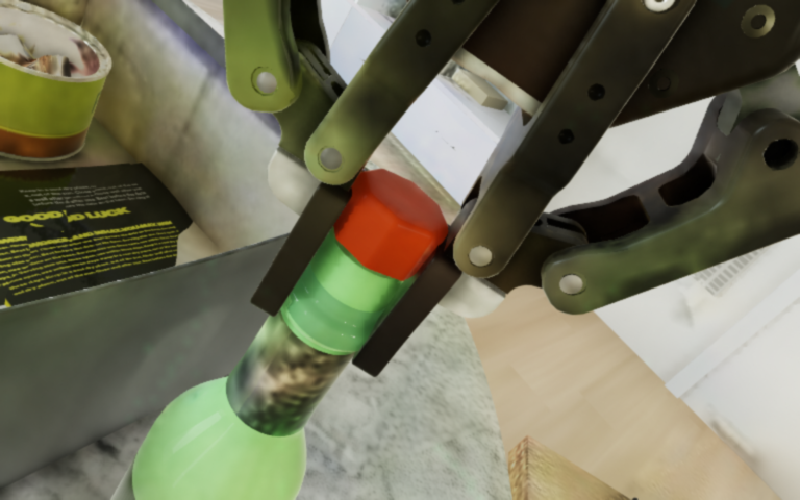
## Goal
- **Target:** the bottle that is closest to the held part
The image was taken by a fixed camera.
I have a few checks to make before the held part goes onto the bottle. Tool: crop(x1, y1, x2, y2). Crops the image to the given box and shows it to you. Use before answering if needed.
crop(300, 180, 440, 320)
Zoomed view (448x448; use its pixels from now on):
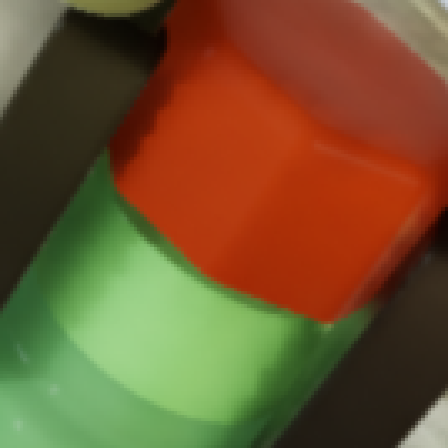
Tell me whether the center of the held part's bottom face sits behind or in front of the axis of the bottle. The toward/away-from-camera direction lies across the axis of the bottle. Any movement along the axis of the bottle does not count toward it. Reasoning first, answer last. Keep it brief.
Bottom at [246, 201], bottle at [231, 212]
Gap along the axis ≈ 2.8 mm
Pushed straight on, it lands at [227, 229]
Its miss has a component of 15.9 px toward the viewer
Scale that way ≈ 6.59 px/mm
Offset = 15.9 / 6.59 = 2.4 mm
=> in front
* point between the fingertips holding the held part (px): [75, 444]
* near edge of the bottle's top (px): [187, 275]
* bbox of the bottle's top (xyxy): [100, 114, 355, 319]
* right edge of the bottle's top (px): [353, 296]
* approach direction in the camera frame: [-0.52, 0.72, 0.46]
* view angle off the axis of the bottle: 61°
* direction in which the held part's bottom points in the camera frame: [-0.52, 0.72, 0.46]
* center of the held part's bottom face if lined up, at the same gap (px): [249, 185]
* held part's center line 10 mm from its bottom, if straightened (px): [317, 98]
